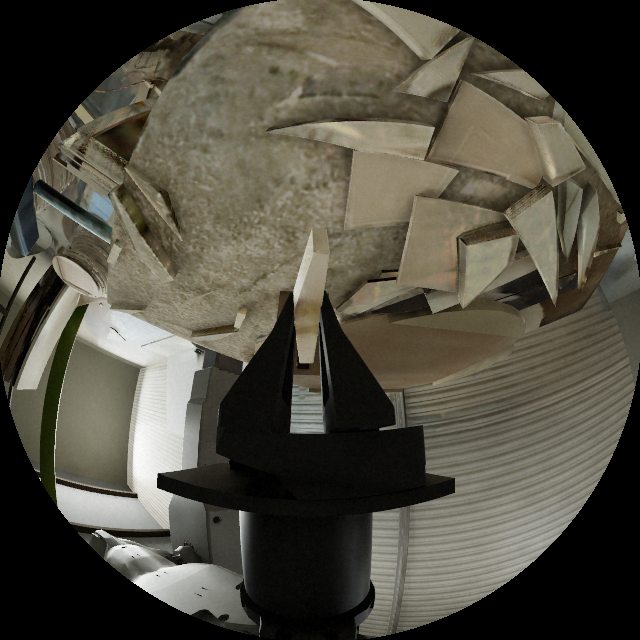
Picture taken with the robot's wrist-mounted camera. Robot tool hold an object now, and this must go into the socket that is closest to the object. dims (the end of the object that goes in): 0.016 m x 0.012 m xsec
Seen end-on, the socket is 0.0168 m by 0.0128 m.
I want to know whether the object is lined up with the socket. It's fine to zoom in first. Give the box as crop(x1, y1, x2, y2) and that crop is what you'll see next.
crop(260, 300, 360, 400)
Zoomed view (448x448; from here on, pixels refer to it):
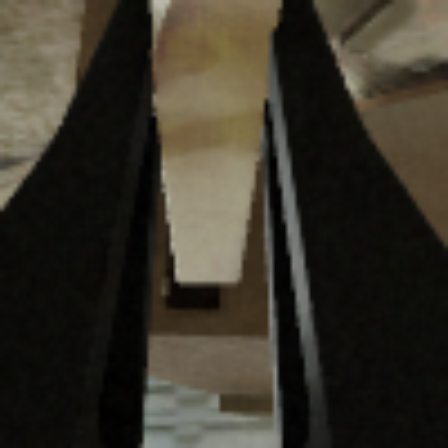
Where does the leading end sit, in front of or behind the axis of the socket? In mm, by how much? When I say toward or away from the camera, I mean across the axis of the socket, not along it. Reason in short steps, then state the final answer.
Leading end at (207, 244), socket at (194, 271)
Gap along the axis ≈ 31.3 mm
Pushed straight in, it lands at (203, 294)
Its miss has a component of 21.8 px toward the viewer
Scale that way ≈ 4.46 px/mm
Offset = 21.8 / 4.46 = 4.9 mm
Final answer: in front, 4.9 mm
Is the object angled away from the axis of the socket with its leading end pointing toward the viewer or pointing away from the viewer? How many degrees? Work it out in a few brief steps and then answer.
If it were straight, the object would be seen about 20° from end-on
It's seen about 22° from end-on
Its rear end leans 22 - 20 = 2° away from the viewer, so its leading end points toward the viewer
Final answer: toward, 2°
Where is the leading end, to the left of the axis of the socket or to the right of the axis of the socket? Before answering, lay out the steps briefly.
Leading end at (207, 244), socket at (194, 271)
Gap along the axis ≈ 31.3 mm
Pushed straight in, it lands at (203, 294)
Its miss has a component of 10.0 px to the right
Scale that way ≈ 4.71 px/mm
Offset = 10.0 / 4.71 = 2.1 mm
Final answer: right
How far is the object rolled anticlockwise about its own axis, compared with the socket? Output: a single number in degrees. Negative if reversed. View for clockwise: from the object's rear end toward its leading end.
+3
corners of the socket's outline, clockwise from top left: (166, 234), (225, 236), (223, 310), (163, 308)
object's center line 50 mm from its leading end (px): (212, 108)
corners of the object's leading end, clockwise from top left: (176, 204), (236, 204), (239, 284), (177, 285)
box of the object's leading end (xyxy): [176, 204, 239, 285]
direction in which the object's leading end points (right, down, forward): [-0.07, 0.51, 0.86]
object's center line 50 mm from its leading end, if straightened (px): (217, 119)
